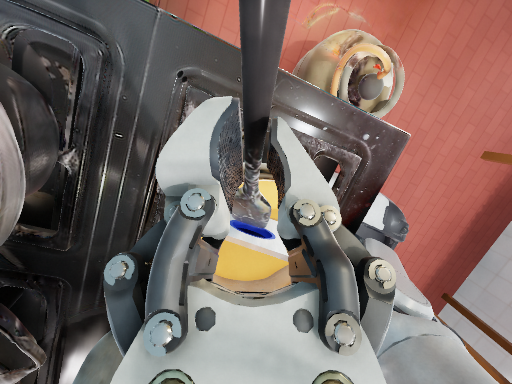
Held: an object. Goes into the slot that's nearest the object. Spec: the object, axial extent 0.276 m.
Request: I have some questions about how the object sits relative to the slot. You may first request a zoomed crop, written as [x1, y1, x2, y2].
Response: [170, 150, 300, 280]
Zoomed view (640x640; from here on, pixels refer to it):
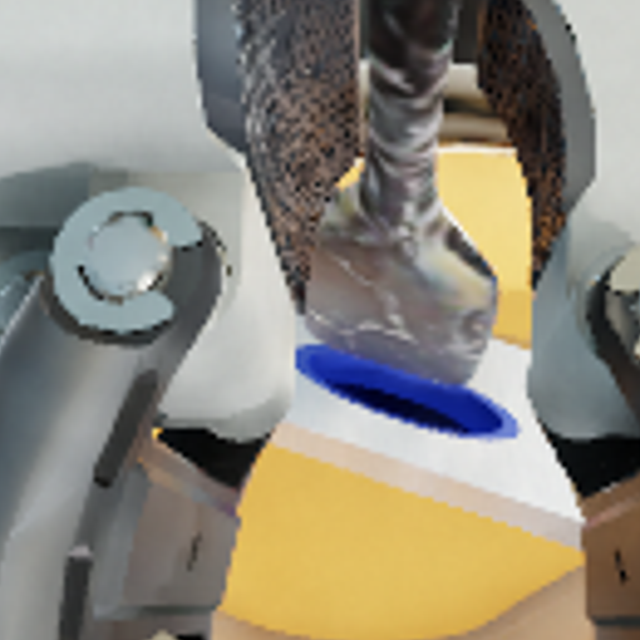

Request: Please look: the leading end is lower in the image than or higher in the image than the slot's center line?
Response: Higher

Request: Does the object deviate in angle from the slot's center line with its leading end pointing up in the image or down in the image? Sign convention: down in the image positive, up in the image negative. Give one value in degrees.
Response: 10

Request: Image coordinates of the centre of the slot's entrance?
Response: (405, 392)

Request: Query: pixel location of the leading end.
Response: (386, 366)

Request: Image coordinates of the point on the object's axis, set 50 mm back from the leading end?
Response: (393, 260)

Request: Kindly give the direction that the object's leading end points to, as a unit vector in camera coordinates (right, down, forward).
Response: [-0.06, 0.50, 0.86]

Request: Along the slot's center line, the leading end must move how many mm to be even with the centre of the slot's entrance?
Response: Unclear from nearly end-on: probably 0 to 20 mm. A look from the side would settle it.

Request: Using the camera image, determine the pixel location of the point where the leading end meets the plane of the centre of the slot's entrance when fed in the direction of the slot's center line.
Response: (385, 368)

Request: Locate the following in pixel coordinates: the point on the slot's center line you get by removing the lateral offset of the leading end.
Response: (405, 390)
